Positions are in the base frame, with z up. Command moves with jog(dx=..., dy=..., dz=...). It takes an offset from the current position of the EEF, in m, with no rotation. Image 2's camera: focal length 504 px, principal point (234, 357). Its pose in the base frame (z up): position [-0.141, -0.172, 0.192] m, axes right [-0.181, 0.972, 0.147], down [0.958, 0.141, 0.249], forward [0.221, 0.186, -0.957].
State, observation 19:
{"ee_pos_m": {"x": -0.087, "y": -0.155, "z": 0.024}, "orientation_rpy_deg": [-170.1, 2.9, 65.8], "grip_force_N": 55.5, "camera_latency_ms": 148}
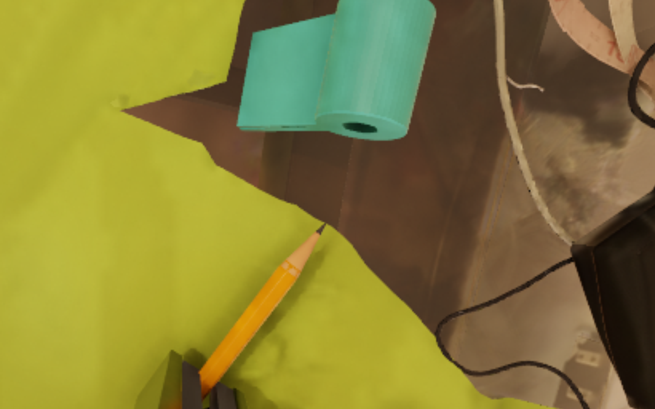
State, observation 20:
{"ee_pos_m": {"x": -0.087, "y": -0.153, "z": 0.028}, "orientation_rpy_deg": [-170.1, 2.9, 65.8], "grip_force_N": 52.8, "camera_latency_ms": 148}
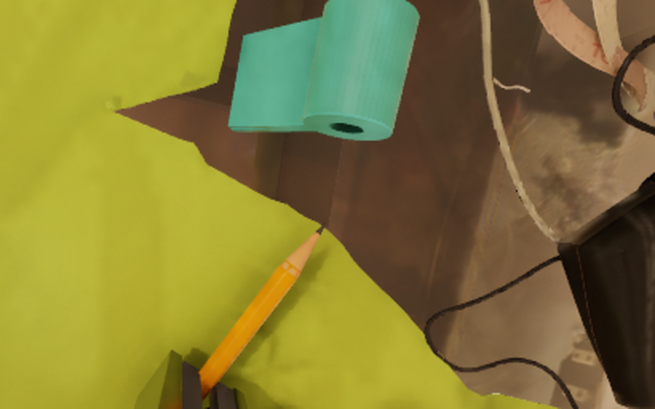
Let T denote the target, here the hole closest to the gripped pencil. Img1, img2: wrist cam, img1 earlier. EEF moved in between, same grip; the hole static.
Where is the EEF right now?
{"x": -0.087, "y": -0.153, "z": 0.028}
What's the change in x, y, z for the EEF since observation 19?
{"x": 0.000, "y": 0.002, "z": 0.004}
